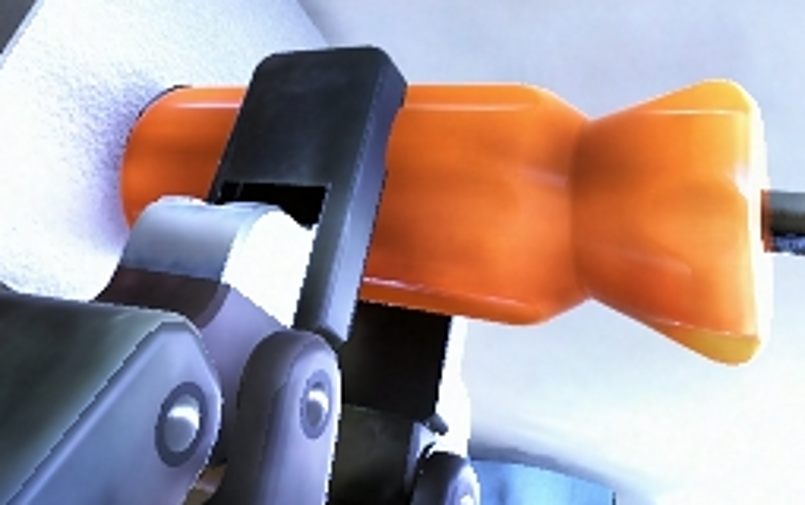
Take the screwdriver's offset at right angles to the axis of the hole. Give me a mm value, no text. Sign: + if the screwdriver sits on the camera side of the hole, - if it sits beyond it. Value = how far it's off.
6.4
